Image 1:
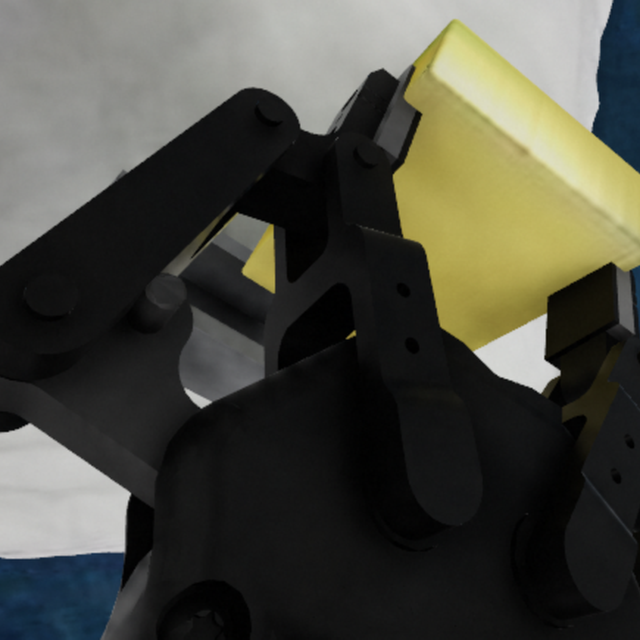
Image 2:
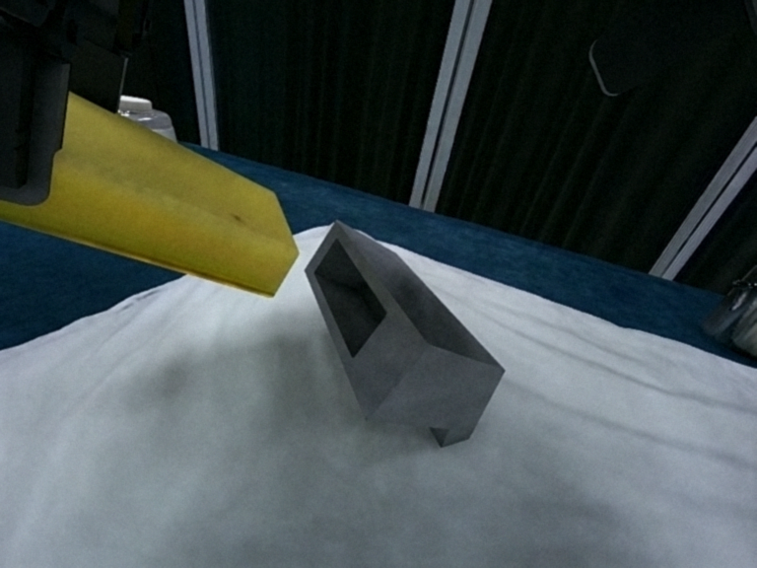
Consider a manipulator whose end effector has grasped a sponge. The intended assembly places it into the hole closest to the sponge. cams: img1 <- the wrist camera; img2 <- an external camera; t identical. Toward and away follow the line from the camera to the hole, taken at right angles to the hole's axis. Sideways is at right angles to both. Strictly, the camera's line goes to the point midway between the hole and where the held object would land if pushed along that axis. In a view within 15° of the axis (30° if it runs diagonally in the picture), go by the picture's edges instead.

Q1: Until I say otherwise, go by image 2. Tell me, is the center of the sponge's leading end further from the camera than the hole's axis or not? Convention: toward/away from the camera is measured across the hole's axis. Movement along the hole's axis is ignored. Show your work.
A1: Image 2: leading end at (274, 238), hole at (343, 289)
Image 1: leading end at (343, 303), hole at (247, 299)
Let g be the gap along the axis, d the offset away from image 2's camera, and s the offset downward in image 2
s ≈ -9.5 mm
In image 2 it looks 39.9 mm out along the axis: 0.85 g + 0.52 d + 0.02 s = 39.9
In image 1 it looks 22.7 mm across the axis (down is positive): 0.78 d - 0.62 s = 22.7
Solving: g = 34.0 mm, d = 21.6 mm
Final answer: yes

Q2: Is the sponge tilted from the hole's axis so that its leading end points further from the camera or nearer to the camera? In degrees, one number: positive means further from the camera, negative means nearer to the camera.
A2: 0

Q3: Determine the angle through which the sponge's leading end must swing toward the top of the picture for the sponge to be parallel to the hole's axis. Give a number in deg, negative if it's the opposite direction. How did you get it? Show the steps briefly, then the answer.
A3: Leading end at (274, 238)
50 mm back along its center line: (153, 188)
If it were straight, that would be at (155, 184)
The difference has a component of 3.9 px toward the bottom of the picture
At about 2.58 px/mm, that's 3.9 / 2.58 = 1.5 mm
Its rear end leans asin(1.5 / 50) = 2° that way, so its leading end points toward the top of the picture
Final answer: -2
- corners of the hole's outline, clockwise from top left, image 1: (177, 220), (338, 320), (315, 376), (138, 274)
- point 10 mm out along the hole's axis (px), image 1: (258, 289)
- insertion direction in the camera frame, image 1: [-0.59, 0.44, 0.68]
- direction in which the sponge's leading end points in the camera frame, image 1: [-0.58, 0.47, 0.66]
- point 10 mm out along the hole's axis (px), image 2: (326, 282)
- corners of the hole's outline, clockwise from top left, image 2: (336, 237), (387, 313), (352, 359), (313, 272)
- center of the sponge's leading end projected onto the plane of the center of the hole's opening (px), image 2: (331, 264)
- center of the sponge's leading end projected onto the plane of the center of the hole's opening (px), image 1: (299, 334)

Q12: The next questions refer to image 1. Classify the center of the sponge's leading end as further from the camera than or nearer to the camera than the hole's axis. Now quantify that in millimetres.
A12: further, 7.9 mm
